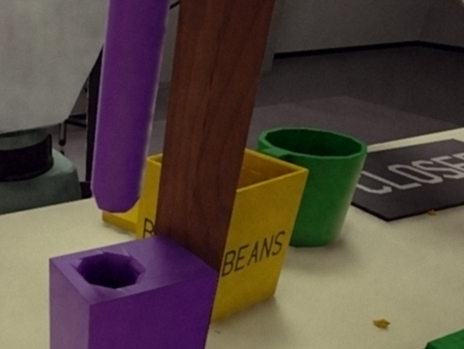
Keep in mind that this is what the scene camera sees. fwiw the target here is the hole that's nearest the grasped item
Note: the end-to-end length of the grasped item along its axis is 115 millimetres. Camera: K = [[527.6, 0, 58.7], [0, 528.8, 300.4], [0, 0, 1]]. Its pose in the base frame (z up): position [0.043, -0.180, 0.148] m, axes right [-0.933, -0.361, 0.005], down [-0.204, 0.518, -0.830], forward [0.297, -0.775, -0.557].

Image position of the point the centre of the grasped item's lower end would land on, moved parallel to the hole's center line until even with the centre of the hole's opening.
[109, 270]

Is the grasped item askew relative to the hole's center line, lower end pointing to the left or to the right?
left

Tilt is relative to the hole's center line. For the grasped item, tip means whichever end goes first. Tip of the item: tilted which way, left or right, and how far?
3° to the left

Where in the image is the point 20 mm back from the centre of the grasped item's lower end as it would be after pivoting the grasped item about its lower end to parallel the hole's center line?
[121, 97]

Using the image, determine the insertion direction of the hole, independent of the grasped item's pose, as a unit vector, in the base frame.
[0.00, 0.00, -1.00]

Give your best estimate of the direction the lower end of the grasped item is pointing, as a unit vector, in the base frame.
[0.05, 0.00, -1.00]

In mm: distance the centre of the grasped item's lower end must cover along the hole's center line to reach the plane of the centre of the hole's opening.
14.3 mm

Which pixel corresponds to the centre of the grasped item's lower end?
[114, 206]

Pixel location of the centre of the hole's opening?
[111, 269]

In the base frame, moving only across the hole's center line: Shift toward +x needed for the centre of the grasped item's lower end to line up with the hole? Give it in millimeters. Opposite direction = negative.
-0.1

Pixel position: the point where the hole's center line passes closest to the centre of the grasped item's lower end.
[115, 205]

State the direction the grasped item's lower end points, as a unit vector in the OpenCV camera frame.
[-0.05, 0.82, 0.57]

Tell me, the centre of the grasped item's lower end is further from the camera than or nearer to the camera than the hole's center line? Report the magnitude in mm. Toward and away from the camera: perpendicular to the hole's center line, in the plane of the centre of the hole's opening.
nearer, 0.5 mm

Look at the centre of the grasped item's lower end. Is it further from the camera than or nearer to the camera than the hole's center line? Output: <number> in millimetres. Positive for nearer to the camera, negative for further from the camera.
0.5

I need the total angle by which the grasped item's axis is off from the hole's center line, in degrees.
3 degrees
